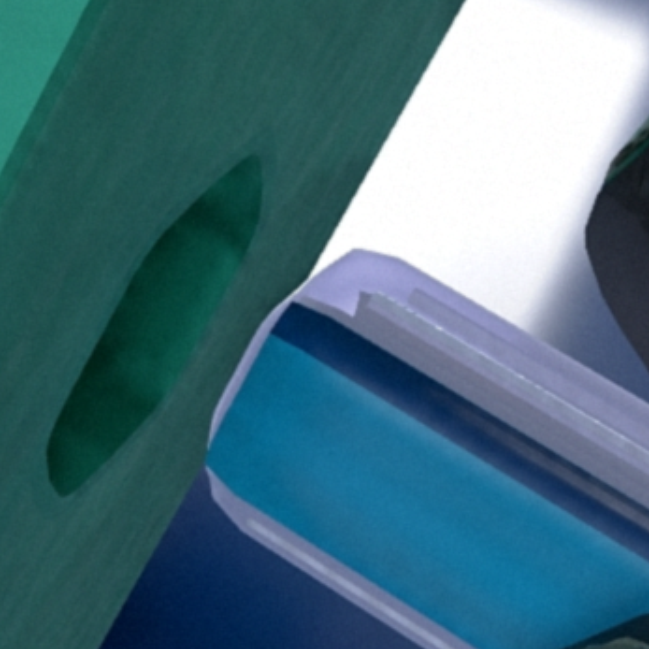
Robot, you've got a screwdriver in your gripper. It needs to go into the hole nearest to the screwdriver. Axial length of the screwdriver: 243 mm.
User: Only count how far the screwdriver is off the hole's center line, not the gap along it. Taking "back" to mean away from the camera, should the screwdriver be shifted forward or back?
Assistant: forward

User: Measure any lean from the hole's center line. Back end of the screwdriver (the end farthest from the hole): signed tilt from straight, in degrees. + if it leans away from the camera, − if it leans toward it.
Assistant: -5°

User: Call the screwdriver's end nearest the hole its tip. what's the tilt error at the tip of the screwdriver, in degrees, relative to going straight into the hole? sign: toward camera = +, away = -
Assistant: -5°

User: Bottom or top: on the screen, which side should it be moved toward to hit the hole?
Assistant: bottom
